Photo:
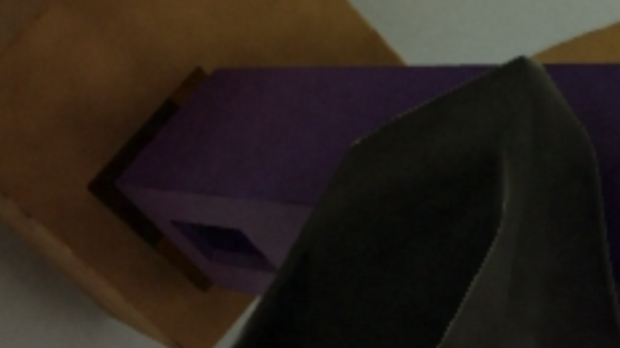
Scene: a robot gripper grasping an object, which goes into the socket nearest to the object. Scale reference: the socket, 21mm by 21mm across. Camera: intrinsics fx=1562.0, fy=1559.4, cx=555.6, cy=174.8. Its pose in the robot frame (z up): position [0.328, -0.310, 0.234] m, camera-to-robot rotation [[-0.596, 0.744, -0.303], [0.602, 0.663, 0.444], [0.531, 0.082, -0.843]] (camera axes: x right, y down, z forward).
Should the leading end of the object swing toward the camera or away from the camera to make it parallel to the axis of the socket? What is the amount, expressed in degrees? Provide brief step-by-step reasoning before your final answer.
If it were straight, the object would be seen about 20° from end-on
It's seen about 29° from end-on
Its rear end leans 29 - 20 = 9° away from the camera, so its leading end points toward the camera
Answer: 9° away
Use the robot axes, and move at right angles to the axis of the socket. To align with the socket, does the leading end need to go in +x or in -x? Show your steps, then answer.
Move down in the image ≈ 0.6 mm, along [0.88, 0.48, 0.00]
Move away from the camera ≈ -0.2 mm, along [-0.48, 0.88, 0.00]
x: 0.6 × 0.88 + -0.2 × -0.48 = 0.6 mm
Answer: +x
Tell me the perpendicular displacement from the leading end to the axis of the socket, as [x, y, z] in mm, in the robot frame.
[0.7, 0.1, 0.0]
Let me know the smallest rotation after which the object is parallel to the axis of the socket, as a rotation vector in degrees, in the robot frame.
[5, 8, 0]
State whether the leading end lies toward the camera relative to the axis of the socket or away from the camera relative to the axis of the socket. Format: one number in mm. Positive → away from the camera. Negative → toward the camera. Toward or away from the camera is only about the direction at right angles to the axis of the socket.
0.2
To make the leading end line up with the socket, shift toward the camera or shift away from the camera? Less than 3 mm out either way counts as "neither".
neither
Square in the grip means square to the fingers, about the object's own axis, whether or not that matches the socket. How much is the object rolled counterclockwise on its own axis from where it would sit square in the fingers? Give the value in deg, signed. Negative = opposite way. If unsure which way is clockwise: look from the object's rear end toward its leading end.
-2
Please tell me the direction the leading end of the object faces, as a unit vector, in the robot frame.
[0.13, -0.09, -0.99]
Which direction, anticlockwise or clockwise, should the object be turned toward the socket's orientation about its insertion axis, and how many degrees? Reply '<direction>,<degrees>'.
anticlockwise,2
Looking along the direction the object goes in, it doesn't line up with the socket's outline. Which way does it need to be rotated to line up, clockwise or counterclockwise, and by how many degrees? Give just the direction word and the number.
counterclockwise 2
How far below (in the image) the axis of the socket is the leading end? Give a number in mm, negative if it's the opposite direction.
-0.6
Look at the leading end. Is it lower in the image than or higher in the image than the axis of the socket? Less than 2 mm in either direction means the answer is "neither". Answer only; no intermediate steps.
neither
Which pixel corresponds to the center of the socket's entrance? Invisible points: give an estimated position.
[201, 180]
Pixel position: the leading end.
[210, 177]
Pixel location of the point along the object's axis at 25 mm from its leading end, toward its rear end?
[317, 187]
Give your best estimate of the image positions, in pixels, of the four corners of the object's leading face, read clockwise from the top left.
[209, 70], [302, 173], [212, 283], [110, 182]
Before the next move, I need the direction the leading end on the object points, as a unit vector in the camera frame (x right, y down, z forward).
[-0.66, -0.04, 0.75]
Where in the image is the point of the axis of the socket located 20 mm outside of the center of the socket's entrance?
[259, 194]
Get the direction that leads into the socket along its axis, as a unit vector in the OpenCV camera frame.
[-0.53, -0.08, 0.84]
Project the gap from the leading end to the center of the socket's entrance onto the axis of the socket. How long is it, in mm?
2.3 mm
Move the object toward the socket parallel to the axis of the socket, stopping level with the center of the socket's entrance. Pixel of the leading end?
[204, 176]
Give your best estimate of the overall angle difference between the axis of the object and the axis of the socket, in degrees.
9
